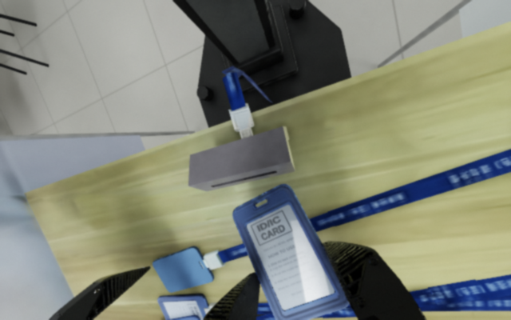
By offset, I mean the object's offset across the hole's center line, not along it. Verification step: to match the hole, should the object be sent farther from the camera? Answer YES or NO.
NO

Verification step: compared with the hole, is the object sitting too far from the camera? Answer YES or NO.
YES

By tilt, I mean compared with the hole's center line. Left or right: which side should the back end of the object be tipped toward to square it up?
Left

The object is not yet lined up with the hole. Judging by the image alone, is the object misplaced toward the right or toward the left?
Toward the right

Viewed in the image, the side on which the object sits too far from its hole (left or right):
Right

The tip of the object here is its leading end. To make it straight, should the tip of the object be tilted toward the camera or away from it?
The tip should be tilted 7° away from the camera.
